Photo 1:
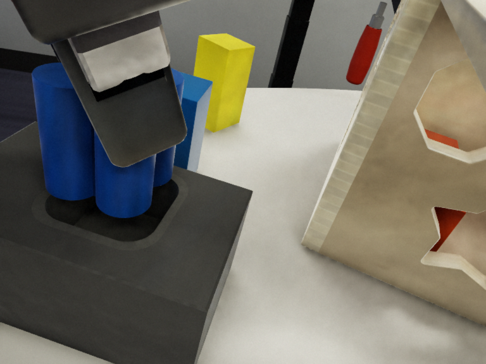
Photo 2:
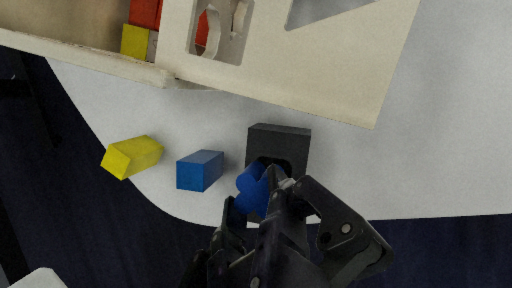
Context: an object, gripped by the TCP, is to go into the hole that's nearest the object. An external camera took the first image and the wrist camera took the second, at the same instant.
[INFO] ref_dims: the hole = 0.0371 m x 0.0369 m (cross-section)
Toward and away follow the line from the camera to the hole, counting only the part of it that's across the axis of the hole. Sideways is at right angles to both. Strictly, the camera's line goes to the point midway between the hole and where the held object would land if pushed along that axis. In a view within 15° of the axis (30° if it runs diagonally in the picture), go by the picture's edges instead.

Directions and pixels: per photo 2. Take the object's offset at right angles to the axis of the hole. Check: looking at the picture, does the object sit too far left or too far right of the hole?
Too far left

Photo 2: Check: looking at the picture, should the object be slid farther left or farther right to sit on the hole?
Farther right

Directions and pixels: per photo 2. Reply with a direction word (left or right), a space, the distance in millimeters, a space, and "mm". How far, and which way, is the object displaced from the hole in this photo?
left 3.7 mm

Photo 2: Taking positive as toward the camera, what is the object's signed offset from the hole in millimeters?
-6.1 mm

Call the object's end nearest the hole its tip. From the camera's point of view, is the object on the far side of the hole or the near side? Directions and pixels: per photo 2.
The far side
